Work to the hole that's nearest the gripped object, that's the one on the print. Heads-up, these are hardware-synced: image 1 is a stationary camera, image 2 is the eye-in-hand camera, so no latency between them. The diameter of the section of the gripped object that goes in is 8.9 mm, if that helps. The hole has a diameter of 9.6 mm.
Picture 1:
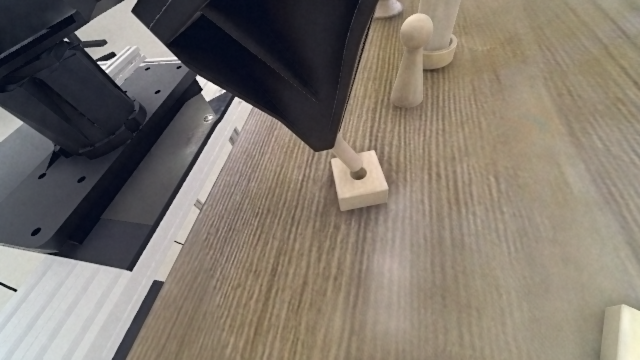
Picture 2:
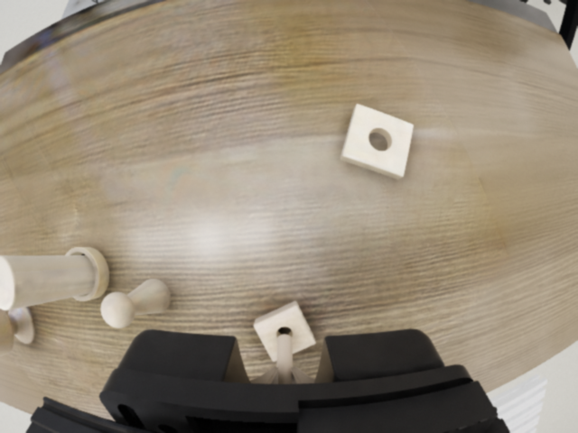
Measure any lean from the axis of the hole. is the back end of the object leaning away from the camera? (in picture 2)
yes
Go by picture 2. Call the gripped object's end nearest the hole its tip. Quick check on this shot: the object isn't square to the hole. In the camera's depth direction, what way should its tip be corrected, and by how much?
Away from the camera, 33°
